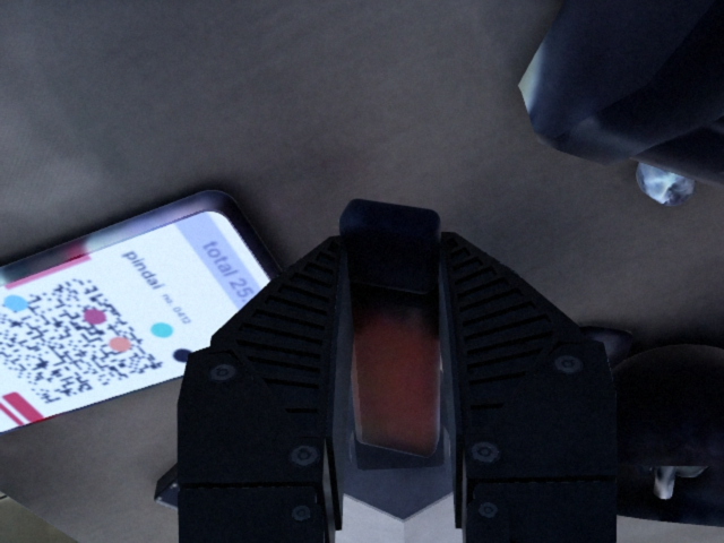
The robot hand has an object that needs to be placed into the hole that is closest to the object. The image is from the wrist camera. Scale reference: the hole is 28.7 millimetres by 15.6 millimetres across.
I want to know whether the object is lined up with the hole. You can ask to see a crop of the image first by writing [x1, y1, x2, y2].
[200, 180, 550, 530]
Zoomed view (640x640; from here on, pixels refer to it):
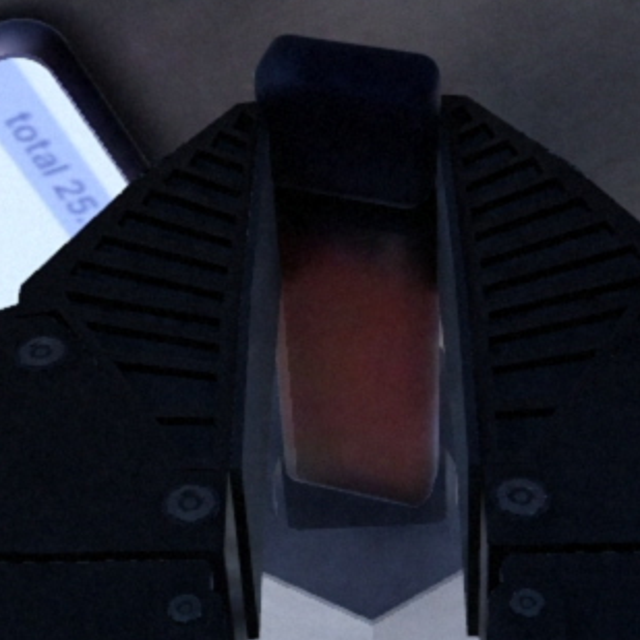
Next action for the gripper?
Turn the object 18 degrees counterclockwise, as seen from its tail end. Then slide it straight in.
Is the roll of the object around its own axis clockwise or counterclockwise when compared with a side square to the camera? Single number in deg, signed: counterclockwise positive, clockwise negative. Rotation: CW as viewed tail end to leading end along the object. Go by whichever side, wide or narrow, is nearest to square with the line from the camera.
-18
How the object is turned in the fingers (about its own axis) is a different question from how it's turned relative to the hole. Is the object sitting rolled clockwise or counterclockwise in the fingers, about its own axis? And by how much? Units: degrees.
Clockwise, 17 degrees
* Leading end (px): (361, 476)
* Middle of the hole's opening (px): (364, 484)
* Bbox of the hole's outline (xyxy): [272, 441, 458, 530]
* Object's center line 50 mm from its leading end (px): (352, 245)
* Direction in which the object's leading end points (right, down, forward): [0.05, 0.75, 0.66]
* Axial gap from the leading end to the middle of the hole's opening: 1.9 mm
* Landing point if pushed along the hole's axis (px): (361, 483)
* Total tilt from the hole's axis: 1 degree
